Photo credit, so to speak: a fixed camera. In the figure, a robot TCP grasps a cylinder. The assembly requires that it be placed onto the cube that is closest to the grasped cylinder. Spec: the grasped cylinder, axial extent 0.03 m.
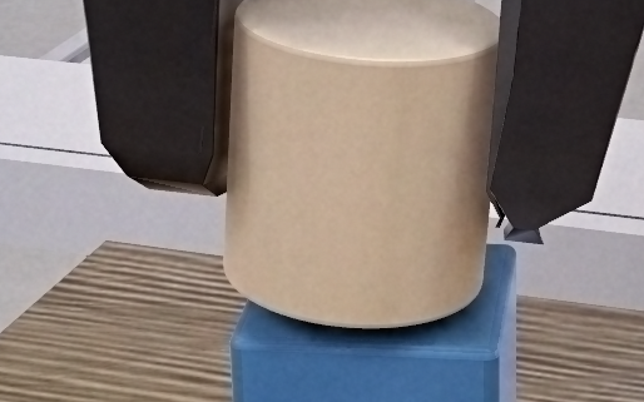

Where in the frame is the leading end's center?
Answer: (352, 274)

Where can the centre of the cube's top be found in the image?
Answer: (378, 288)

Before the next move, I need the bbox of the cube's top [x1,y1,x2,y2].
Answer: [224, 232, 518, 351]

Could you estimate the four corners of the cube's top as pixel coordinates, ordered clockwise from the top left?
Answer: (272, 232), (518, 241), (498, 351), (224, 340)

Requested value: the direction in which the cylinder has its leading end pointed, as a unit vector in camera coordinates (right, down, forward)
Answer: [-0.06, 0.93, 0.37]

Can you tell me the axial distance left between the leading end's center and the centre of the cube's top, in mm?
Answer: 3 mm

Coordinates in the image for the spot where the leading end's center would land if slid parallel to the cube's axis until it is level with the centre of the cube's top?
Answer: (353, 298)

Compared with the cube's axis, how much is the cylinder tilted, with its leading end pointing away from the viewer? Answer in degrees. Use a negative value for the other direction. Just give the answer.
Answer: -1

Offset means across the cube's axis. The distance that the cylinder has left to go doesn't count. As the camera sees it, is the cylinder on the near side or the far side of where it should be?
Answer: the near side

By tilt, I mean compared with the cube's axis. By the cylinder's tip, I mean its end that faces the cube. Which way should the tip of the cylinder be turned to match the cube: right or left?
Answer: Right

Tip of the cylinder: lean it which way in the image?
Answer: Right
